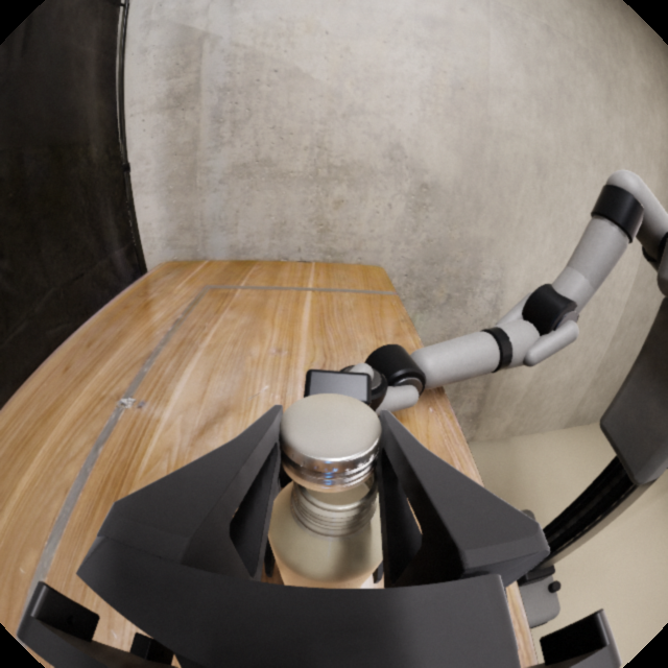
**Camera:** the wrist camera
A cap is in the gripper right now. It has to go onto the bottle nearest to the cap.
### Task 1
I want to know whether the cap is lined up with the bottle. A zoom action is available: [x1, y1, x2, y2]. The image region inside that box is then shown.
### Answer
[210, 370, 410, 570]
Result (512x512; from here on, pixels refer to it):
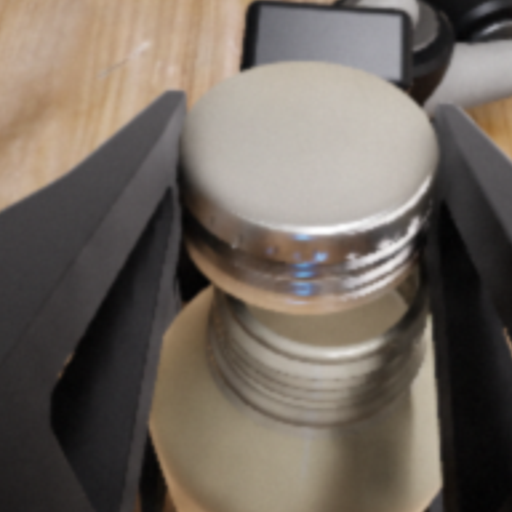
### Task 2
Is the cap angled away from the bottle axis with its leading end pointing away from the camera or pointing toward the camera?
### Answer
toward
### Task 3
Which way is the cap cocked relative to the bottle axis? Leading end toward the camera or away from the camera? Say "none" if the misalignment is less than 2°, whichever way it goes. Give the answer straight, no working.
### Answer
toward
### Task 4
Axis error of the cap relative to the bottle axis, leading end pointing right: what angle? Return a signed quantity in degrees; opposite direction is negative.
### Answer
1
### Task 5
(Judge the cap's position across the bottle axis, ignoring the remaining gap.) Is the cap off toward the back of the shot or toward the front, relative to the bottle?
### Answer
Toward the back
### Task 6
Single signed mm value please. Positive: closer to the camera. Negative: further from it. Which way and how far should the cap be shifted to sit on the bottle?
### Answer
5.9
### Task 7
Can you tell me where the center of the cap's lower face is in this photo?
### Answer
x=304, y=214
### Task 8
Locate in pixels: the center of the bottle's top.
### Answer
x=326, y=264
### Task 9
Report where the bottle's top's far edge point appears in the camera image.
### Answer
x=334, y=183
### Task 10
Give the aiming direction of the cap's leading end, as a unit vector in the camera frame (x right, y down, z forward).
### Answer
[-0.05, 0.90, 0.43]
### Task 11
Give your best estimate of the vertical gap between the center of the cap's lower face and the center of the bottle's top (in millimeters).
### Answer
4.7 mm
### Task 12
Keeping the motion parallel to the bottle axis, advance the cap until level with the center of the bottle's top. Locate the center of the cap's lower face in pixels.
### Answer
x=303, y=231
